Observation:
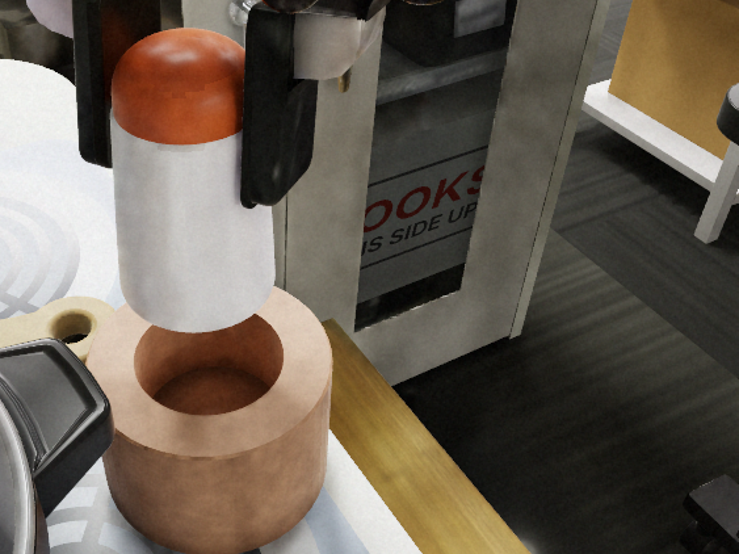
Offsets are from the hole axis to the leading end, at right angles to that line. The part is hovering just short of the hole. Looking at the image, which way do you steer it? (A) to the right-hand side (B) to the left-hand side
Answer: A
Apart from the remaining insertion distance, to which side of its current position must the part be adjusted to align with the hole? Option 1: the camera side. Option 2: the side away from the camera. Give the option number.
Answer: 1
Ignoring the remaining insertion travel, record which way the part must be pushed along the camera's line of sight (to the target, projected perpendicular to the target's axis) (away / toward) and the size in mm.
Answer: Toward, 3.9 mm
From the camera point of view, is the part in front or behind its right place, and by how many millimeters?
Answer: Behind, 3.9 mm
